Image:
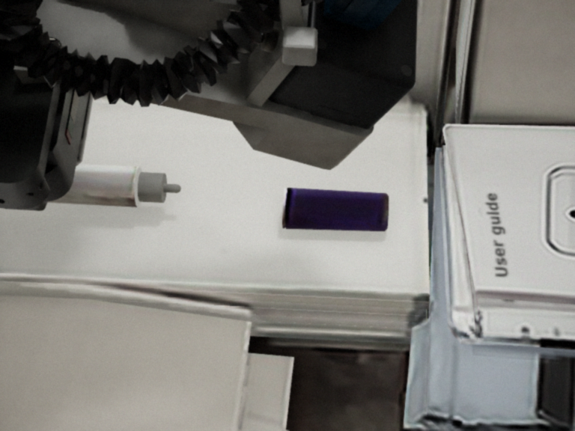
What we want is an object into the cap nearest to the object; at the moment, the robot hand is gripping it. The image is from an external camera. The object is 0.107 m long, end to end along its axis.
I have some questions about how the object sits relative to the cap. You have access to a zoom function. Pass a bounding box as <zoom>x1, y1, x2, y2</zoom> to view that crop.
<zoom>30, 60, 310, 340</zoom>
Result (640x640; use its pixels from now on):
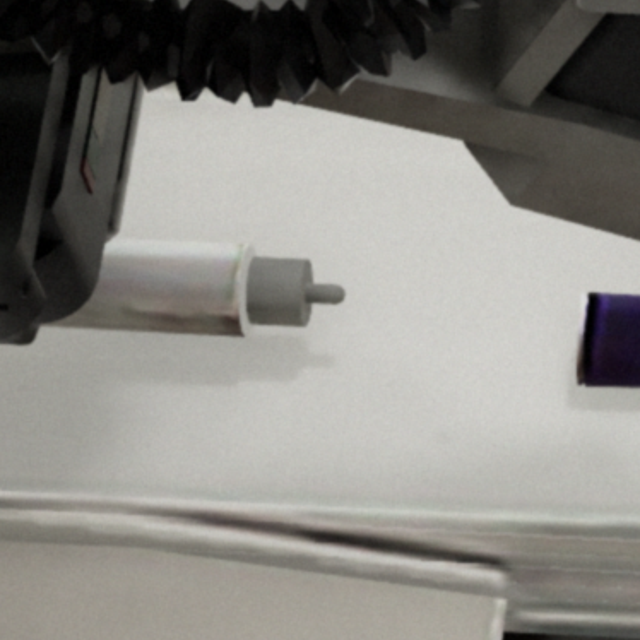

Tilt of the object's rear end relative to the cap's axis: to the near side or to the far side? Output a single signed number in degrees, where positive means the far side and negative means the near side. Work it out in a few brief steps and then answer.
Leading end at [345, 294]
30 mm back along its center line: [129, 284]
If it were straight, that would be at [128, 285]
The difference has a component of 1.2 px to the far side
At about 1.66 px/mm, that's 1.2 / 1.66 = 0.7 mm
Its rear end leans asin(0.7 / 30) = 1° that way, so its leading end points to the near side
=> +1
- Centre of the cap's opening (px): [580, 338]
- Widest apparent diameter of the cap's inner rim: 77 px
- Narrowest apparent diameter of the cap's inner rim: 4 px
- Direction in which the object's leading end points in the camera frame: [1.00, 0.05, -0.08]
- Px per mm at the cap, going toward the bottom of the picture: 7.3
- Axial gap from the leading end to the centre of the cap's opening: 32.2 mm
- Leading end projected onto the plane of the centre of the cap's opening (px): [580, 304]
